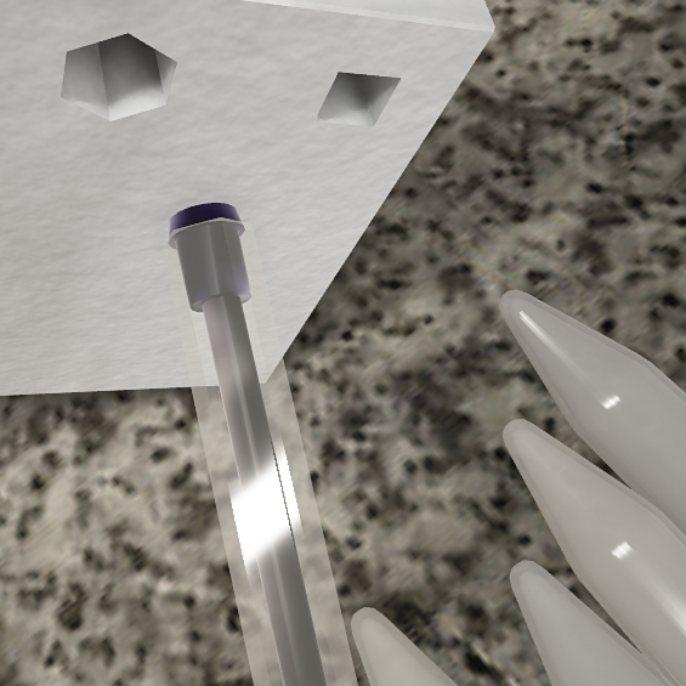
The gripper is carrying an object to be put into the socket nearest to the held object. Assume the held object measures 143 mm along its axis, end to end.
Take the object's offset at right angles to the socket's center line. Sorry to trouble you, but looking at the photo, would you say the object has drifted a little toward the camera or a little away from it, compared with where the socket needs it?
toward
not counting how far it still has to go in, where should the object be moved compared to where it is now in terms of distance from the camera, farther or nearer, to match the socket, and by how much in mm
farther, 1 mm
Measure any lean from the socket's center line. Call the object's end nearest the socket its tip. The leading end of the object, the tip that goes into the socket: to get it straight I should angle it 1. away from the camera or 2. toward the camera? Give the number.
1
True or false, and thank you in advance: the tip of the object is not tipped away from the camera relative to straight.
True
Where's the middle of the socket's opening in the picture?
[118, 79]
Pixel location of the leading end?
[202, 215]
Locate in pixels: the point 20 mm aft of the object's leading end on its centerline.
[251, 438]
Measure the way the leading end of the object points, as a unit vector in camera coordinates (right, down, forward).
[-0.22, -0.96, 0.16]
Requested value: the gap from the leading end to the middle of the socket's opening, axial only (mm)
17
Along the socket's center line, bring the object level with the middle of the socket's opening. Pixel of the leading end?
[172, 66]
